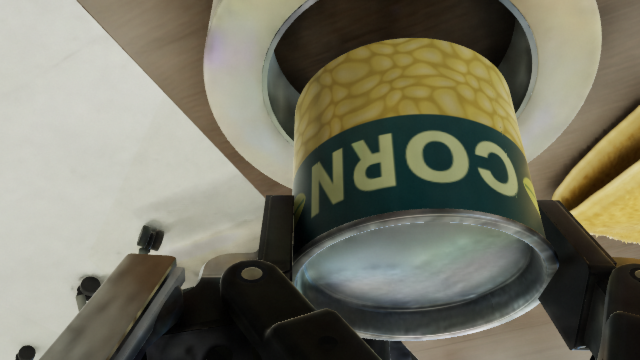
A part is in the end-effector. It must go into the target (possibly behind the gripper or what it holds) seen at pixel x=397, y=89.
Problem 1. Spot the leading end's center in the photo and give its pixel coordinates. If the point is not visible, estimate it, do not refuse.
[401, 118]
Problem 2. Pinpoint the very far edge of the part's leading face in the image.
[408, 180]
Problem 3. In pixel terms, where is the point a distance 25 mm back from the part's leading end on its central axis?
[408, 186]
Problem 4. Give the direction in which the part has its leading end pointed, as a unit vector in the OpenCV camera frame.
[0.00, -0.80, 0.59]
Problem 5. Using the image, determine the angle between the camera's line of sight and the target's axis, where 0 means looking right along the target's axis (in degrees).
42
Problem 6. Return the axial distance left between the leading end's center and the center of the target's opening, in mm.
4.1
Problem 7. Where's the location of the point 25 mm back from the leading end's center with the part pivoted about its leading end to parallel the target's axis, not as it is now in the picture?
[408, 182]
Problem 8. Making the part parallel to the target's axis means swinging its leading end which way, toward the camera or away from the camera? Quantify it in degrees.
4° away
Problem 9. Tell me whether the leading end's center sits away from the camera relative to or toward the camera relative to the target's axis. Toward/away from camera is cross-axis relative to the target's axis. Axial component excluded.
away
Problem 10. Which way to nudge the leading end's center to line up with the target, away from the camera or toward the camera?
toward
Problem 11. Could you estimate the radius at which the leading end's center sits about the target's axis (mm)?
7.9
